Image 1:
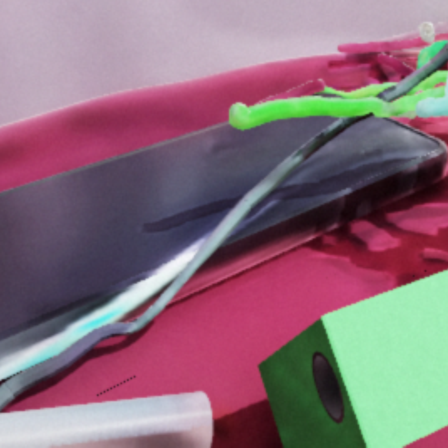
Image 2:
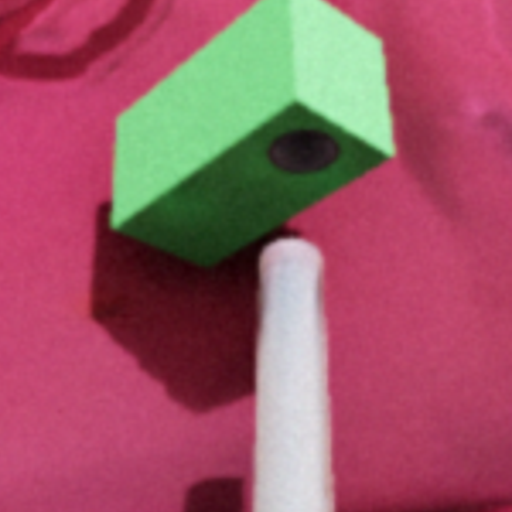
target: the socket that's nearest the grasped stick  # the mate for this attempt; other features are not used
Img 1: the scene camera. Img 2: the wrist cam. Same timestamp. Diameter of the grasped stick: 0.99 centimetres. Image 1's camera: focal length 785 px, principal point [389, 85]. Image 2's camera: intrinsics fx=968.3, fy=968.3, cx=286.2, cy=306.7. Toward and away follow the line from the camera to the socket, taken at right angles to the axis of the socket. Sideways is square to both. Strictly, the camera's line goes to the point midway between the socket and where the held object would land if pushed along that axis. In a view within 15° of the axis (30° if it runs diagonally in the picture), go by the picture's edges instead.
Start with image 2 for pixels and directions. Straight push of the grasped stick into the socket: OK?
No. Tilt the grasped stick's back end 17 deg to the far side, pivoting on its leading end. Move the grasped stick 3.1 mm right. Then guide it straight in.
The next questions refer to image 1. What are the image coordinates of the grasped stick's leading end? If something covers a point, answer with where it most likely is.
[201, 424]
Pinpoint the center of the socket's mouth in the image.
[327, 387]
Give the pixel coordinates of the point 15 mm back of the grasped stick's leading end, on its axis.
[106, 436]
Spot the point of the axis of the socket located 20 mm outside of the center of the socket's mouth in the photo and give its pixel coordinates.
[215, 433]
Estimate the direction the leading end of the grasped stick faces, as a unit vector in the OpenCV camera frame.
[0.84, 0.10, 0.53]
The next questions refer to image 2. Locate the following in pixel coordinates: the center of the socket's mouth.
[303, 152]
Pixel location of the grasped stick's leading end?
[290, 261]
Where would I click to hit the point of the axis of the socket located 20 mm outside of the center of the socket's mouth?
[309, 253]
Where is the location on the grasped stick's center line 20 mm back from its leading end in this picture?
[291, 355]
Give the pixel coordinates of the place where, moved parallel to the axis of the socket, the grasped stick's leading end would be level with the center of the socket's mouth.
[285, 153]
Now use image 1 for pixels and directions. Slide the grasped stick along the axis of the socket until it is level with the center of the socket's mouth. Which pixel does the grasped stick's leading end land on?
[319, 376]
